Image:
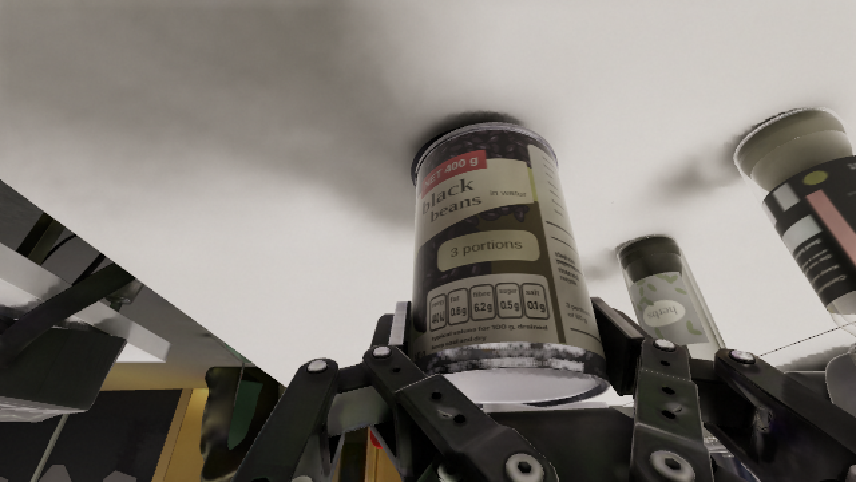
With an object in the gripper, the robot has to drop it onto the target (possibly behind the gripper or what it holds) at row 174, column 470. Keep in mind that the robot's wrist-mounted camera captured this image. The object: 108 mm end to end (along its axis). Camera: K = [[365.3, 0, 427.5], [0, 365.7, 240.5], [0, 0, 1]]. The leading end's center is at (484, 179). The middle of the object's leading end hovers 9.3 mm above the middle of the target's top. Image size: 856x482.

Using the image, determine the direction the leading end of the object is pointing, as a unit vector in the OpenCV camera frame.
[0.01, -0.83, 0.55]
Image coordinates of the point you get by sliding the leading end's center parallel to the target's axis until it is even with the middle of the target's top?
(483, 166)
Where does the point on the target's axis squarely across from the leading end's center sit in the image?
(471, 187)
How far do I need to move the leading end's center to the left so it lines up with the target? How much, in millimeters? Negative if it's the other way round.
7.5
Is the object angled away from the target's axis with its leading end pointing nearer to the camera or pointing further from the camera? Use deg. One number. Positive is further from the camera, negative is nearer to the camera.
1
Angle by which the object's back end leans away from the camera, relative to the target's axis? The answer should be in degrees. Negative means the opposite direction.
-1
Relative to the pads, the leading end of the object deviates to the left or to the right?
Right
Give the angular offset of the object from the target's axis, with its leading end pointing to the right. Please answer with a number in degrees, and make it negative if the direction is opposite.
1
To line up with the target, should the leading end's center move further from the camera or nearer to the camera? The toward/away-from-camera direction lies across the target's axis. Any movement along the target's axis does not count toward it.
Further
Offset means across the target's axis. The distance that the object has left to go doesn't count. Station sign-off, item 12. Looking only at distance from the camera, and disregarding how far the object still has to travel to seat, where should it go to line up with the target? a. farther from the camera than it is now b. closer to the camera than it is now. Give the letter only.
a
